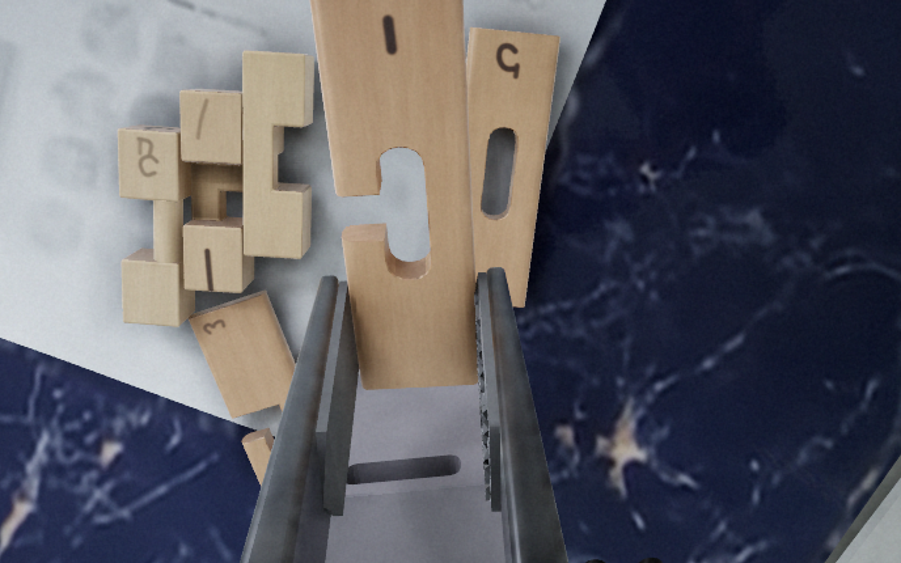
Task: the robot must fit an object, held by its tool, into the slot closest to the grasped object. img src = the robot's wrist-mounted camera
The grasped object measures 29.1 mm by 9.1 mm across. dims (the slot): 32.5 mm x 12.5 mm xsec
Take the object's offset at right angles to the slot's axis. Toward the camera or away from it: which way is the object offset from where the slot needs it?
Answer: Toward
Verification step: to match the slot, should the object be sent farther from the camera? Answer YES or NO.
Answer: YES
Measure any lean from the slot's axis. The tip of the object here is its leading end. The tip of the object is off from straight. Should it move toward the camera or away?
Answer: toward
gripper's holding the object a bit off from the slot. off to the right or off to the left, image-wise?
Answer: to the right
